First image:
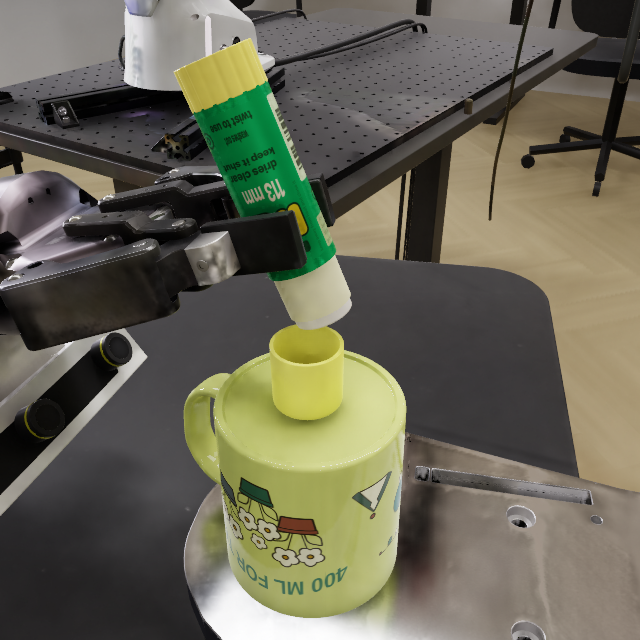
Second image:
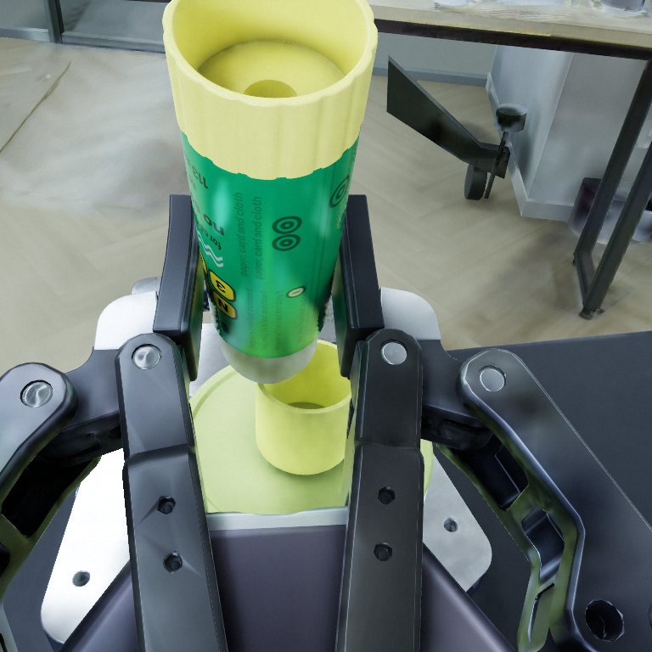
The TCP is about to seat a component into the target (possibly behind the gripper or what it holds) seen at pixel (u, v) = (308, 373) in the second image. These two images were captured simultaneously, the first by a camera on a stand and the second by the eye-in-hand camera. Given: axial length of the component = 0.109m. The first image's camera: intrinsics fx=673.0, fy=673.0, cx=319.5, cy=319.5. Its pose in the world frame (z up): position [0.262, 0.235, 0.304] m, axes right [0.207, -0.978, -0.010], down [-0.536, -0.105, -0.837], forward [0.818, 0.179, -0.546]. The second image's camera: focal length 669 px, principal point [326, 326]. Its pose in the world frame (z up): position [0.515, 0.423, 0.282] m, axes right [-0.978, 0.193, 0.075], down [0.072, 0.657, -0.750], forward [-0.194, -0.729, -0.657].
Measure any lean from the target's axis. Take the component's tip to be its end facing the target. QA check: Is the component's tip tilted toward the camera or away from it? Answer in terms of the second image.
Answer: The tip is tilted 23° away from the camera.
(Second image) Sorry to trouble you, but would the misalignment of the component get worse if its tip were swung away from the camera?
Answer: Yes
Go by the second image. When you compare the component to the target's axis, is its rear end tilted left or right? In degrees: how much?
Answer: right, 1°
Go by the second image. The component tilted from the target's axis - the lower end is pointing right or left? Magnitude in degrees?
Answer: left, 1°
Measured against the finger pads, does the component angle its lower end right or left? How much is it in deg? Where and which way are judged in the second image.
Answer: 0°
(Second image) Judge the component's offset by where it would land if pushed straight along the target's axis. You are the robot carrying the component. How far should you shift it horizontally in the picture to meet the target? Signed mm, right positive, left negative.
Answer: +12 mm
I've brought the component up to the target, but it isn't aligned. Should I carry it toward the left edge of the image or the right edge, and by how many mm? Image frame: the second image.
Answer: The right edge, 12 mm
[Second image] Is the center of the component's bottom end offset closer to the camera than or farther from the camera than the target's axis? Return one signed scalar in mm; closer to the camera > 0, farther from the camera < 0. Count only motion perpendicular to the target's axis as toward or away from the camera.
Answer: -3
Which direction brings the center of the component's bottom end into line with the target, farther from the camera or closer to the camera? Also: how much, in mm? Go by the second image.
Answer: closer, 3 mm
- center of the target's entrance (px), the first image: [306, 343]
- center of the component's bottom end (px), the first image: [324, 314]
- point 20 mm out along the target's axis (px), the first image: [305, 302]
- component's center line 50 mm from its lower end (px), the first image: [277, 206]
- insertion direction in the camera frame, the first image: [0.01, 0.84, 0.55]
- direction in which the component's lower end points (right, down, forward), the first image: [0.37, 0.85, 0.38]
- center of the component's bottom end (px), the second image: [268, 344]
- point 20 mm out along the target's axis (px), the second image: [312, 322]
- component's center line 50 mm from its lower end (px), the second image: [269, 251]
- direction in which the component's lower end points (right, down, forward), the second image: [-0.08, 0.43, 0.90]
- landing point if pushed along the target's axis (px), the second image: [268, 364]
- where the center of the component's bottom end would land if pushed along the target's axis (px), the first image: [324, 330]
